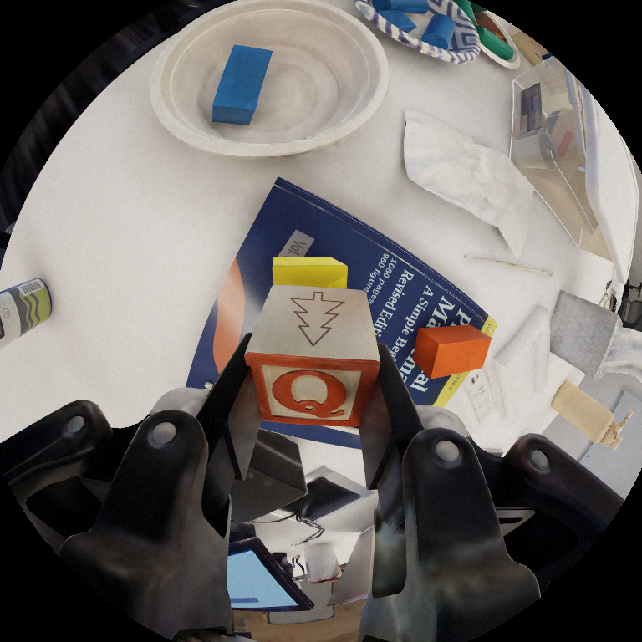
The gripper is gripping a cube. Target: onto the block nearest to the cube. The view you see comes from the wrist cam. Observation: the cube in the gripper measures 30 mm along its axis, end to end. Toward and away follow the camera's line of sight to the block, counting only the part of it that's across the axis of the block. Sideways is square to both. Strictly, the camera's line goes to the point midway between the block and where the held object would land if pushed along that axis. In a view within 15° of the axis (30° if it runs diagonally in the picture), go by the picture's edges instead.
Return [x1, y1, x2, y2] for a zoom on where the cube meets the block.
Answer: [240, 200, 470, 430]
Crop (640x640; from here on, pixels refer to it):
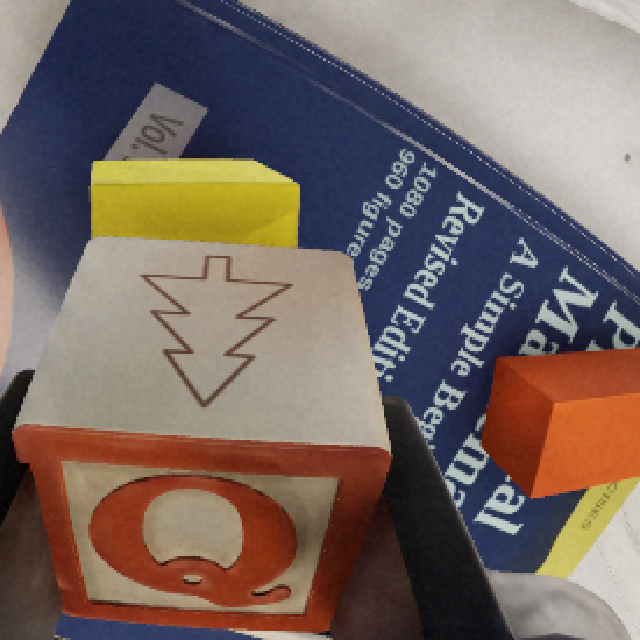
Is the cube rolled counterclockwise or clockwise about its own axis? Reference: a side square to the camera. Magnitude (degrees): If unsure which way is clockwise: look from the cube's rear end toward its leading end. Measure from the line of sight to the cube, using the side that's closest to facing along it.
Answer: counterclockwise, 1 deg
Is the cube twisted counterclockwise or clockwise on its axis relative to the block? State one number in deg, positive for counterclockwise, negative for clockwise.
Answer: 0
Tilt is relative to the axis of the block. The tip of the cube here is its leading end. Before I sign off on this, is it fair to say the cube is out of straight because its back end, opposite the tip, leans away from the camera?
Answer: Yes
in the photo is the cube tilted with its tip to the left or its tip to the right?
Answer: right
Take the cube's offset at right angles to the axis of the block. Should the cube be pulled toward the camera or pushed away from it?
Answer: pulled
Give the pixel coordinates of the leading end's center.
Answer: [214, 345]
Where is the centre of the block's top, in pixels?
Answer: [196, 288]
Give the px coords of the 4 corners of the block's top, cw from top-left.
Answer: [88, 184], [302, 182], [290, 380], [96, 391]
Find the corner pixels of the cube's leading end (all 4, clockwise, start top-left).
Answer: [86, 231], [354, 248], [318, 438], [101, 423]
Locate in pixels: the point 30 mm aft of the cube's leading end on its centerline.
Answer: [198, 549]
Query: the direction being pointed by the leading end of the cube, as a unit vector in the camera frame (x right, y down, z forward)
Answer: [0.04, -0.60, 0.80]
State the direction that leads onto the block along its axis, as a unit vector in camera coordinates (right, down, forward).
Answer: [-0.19, -0.36, 0.92]
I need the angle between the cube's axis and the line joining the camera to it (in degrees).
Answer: 38 deg
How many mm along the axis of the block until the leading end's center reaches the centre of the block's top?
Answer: 15.8 mm
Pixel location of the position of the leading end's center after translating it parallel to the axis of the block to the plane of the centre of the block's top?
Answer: [195, 305]
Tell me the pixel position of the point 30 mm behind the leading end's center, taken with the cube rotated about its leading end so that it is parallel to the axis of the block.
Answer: [275, 478]
